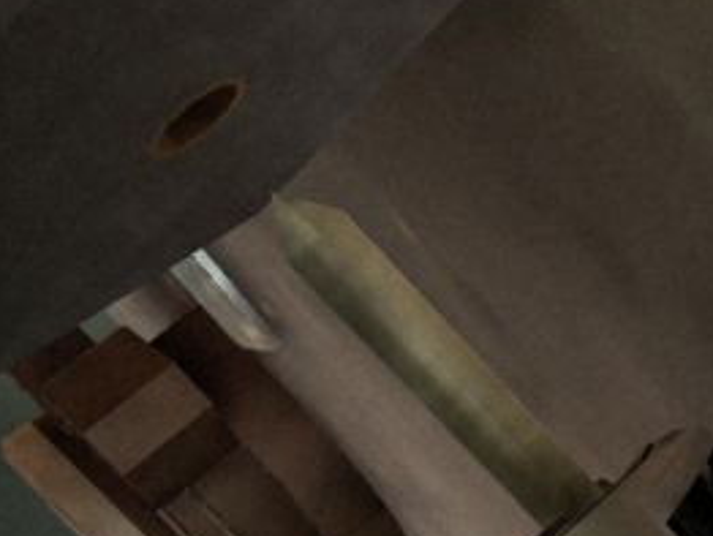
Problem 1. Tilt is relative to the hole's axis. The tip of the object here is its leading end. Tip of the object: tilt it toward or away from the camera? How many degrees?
Away, 15°
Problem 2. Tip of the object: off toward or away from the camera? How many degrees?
Toward, 15°
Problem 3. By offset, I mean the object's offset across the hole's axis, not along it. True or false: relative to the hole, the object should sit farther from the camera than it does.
False
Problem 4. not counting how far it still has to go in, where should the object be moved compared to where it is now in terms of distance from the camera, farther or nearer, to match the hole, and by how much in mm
nearer, 6 mm
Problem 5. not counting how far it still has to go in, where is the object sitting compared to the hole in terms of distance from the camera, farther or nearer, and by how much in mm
farther, 6 mm
